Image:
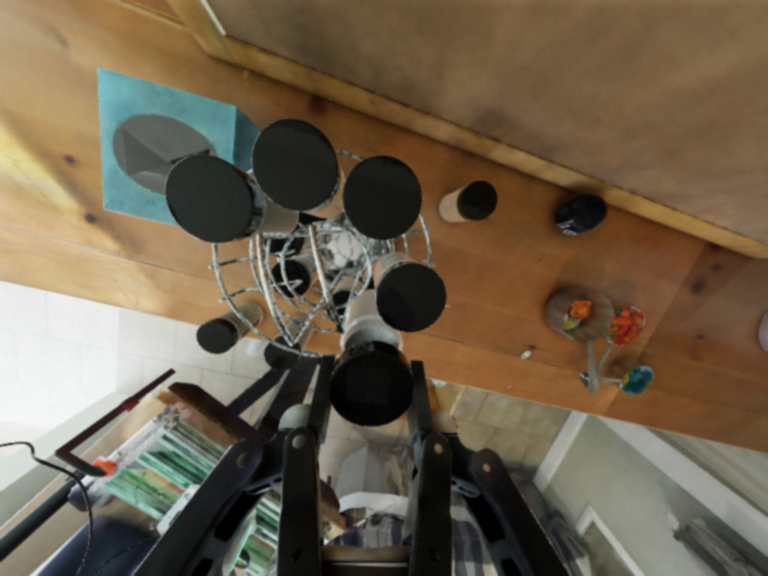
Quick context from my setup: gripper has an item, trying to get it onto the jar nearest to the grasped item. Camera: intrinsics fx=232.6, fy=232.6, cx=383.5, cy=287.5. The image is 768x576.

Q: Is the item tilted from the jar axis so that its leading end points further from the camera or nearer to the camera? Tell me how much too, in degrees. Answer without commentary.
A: 1.3° further
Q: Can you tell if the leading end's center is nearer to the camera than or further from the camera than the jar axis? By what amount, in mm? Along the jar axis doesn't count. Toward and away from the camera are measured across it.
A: 1.8 mm further
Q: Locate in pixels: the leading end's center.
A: (372, 376)
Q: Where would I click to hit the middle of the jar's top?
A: (371, 354)
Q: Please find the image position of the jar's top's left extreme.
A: (340, 355)
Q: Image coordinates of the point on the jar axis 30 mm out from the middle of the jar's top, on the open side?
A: (372, 384)
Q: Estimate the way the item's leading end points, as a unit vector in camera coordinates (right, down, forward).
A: [-0.05, -0.22, 0.97]
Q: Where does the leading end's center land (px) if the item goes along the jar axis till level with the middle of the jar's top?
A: (371, 356)
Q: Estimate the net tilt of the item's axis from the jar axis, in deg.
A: 1.5
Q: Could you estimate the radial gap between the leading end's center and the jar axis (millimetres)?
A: 1.8
